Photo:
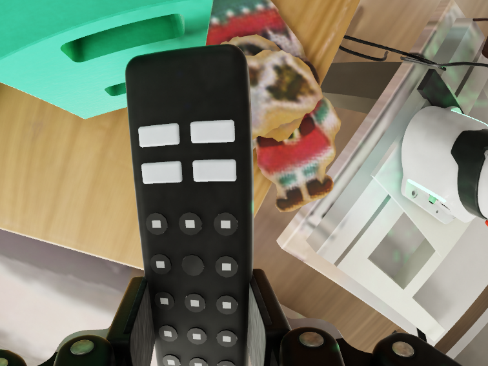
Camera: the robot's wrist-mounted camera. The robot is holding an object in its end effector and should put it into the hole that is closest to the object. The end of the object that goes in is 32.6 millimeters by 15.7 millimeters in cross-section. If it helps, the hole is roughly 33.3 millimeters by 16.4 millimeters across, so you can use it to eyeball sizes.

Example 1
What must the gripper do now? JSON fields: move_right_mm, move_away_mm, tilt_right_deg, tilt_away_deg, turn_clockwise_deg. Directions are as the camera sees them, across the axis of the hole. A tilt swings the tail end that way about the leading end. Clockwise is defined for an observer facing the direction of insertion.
{"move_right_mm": -15.6, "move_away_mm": -2.2, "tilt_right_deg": 8, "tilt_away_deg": -5, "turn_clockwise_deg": 15}
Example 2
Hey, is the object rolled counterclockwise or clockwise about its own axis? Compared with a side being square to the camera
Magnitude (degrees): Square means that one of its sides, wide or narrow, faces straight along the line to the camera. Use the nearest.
counterclockwise, 13°
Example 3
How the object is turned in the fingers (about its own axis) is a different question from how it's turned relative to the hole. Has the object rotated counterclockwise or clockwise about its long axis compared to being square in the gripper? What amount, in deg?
counterclockwise, 12°
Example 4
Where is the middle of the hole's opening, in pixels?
x=124, y=38
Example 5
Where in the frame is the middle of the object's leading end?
x=186, y=52
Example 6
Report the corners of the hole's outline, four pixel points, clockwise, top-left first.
x=56, y=46, x=184, y=11, x=184, y=36, x=76, y=64
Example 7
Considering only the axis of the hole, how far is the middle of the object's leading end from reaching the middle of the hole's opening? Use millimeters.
8.0 mm
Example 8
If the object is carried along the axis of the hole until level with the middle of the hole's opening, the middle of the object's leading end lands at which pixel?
x=180, y=29
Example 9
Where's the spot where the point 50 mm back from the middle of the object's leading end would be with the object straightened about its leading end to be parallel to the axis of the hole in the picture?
x=223, y=223
